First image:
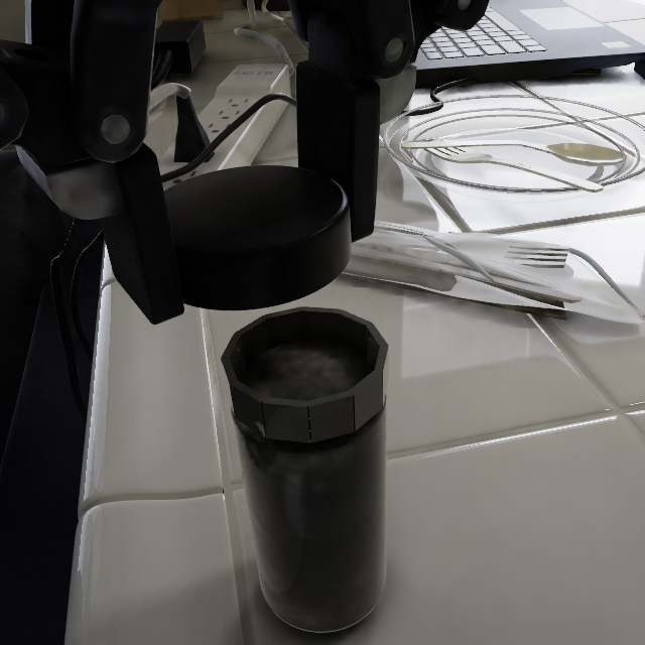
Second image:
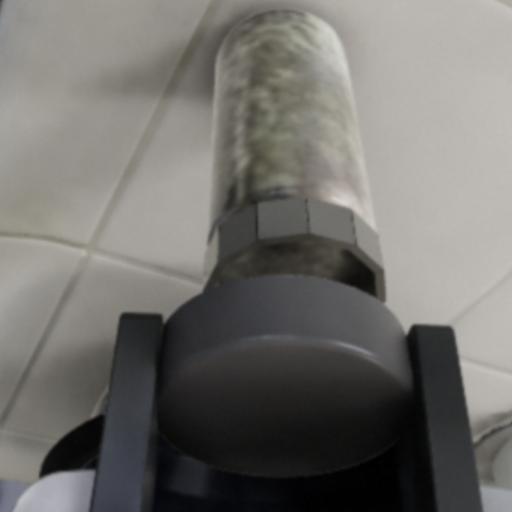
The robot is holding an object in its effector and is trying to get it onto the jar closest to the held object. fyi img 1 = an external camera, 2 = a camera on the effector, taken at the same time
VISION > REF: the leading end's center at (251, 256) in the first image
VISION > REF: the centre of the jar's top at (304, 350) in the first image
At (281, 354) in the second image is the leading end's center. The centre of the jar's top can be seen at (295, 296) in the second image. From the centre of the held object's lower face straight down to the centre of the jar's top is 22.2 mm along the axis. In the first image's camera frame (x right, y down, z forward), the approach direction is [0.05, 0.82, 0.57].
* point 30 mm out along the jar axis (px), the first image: (295, 237)
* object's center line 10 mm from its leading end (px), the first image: (246, 216)
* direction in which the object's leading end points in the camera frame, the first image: [0.07, 0.82, 0.57]
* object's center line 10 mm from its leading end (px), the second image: (282, 403)
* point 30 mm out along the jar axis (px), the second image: (302, 425)
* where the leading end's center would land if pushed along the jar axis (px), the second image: (277, 260)
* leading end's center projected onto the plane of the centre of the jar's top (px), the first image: (261, 335)
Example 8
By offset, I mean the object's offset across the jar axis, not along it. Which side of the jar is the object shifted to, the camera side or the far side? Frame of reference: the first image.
The far side, 8 mm.
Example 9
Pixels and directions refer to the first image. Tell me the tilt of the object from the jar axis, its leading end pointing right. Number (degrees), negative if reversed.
1
